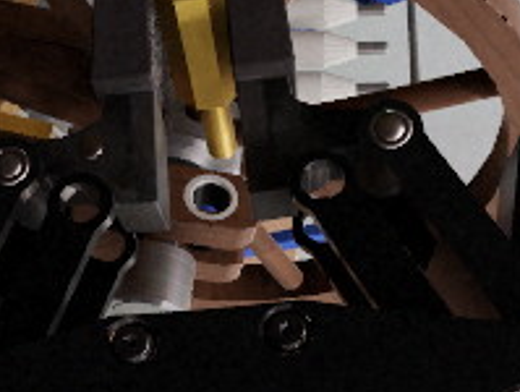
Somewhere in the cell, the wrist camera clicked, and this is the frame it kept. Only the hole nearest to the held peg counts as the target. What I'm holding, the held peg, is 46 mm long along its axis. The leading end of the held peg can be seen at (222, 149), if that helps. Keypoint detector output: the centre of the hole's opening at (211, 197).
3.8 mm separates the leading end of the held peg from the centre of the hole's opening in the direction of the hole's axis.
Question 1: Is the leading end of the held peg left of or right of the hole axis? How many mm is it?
0 mm

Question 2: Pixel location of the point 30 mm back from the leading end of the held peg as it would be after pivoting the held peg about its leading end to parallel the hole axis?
(244, 35)

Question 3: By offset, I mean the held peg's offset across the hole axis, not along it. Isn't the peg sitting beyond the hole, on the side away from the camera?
Yes

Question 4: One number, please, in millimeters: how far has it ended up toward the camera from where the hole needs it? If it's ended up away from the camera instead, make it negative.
-8 mm

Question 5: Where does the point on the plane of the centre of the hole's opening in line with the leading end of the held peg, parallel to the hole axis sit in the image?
(220, 161)

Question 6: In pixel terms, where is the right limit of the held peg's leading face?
(237, 150)

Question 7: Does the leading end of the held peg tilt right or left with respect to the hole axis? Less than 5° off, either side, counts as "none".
Right

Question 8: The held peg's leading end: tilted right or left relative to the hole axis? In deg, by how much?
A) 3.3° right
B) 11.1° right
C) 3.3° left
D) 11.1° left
B

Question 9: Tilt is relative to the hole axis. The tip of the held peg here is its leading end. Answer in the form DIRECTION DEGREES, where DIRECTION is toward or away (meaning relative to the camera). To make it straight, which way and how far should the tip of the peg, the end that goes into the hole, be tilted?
toward 4.5

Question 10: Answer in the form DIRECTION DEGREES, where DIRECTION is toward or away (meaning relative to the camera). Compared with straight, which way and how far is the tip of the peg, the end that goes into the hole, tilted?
away 4.5

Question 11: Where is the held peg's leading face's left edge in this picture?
(207, 147)
